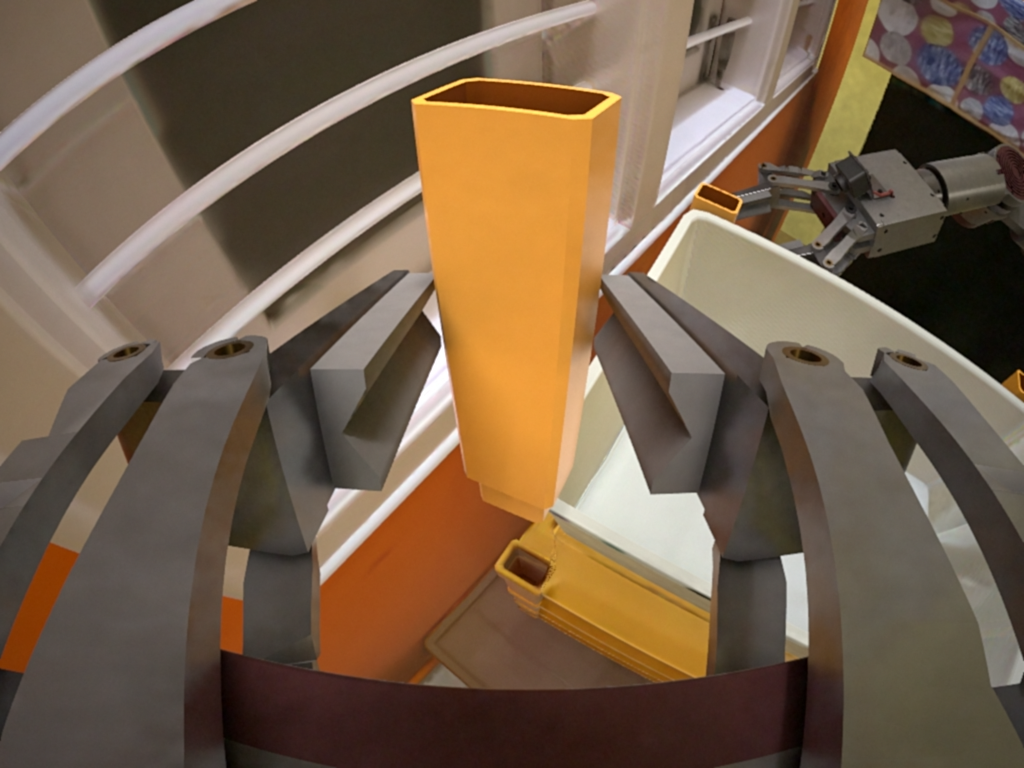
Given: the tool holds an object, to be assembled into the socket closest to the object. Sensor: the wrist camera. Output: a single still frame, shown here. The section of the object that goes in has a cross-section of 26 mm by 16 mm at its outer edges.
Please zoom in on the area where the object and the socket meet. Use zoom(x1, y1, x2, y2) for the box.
zoom(350, 340, 760, 750)
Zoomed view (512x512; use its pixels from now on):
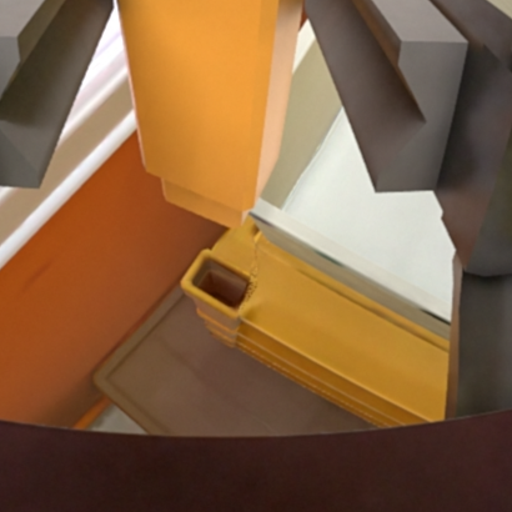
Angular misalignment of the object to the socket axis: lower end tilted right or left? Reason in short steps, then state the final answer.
Lower end at [210, 193]
50 mm back along its center line: [210, 93]
If it were straight, that would be at [204, 132]
The difference has a component of 6.4 px right
At about 4.28 px/mm, that's 6.4 / 4.28 = 1.5 mm
Its top leans asin(1.5 / 50) = 2° that way, so its lower end points left
So: left
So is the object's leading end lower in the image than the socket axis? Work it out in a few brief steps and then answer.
Lower end at [210, 193], socket at [219, 283]
Gap along the axis ≈ 149.0 mm
Pushed straight in, it lands at [218, 270]
Its miss has a component of 13.3 px toward the top of the picture
Scale that way ≈ 1.79 px/mm
Offset = 13.3 / 1.79 = 7.4 mm
So: no
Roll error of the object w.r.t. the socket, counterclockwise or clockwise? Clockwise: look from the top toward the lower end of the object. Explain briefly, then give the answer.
Across its lower end, its midline runs from [173, 178] to [249, 209]
Matched to the socket, that would run from [175, 174] to [247, 214]
So it's rolled about 7° counterclockwise
So: counterclockwise
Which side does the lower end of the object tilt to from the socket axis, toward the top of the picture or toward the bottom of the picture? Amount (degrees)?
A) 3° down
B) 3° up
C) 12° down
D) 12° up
C
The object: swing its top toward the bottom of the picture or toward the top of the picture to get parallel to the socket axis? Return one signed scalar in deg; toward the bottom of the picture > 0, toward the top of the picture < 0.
12
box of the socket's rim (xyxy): [189, 257, 249, 309]
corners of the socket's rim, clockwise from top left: [206, 257], [249, 283], [232, 309], [189, 283]
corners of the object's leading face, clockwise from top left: [184, 158], [260, 188], [238, 231], [161, 198]
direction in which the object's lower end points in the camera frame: [0.01, 0.67, 0.75]
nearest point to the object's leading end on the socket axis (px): [211, 217]
